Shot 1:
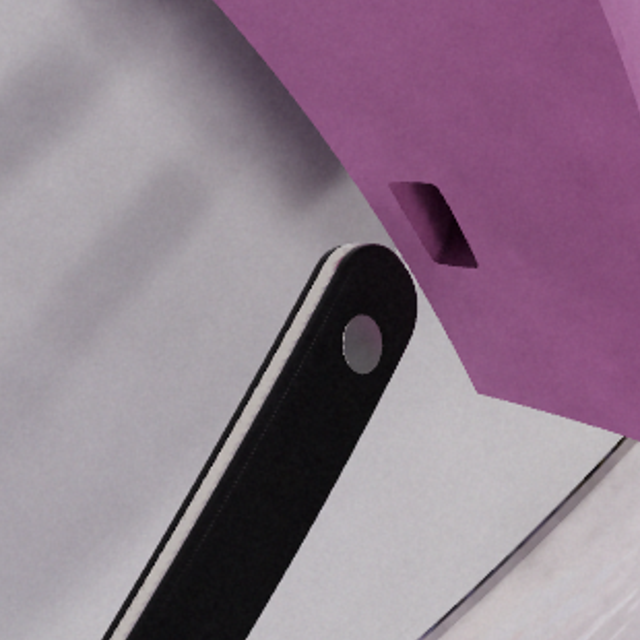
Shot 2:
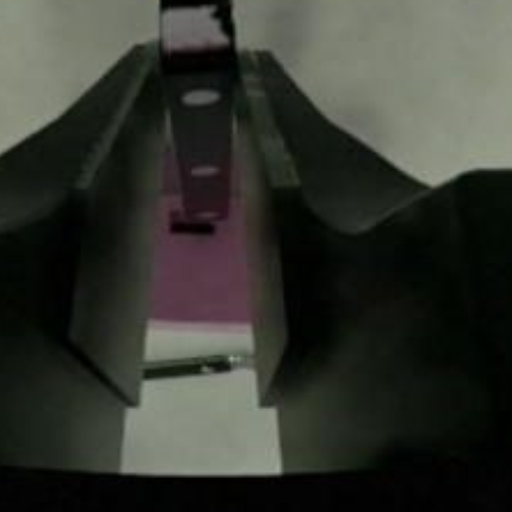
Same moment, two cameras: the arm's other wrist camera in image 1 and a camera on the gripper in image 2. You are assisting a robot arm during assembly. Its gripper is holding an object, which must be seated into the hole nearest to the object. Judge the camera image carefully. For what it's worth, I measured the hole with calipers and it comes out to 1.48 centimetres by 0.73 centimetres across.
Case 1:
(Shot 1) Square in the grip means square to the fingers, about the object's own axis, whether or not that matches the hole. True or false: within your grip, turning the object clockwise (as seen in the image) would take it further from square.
False
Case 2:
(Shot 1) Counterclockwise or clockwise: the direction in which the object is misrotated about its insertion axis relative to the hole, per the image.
counterclockwise
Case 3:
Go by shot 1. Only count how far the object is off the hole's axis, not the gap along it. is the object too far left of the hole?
yes
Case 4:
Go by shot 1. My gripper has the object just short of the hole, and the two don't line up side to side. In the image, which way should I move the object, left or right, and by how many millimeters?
Right, 3.3 mm
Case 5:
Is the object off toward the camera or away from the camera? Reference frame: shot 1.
toward the camera
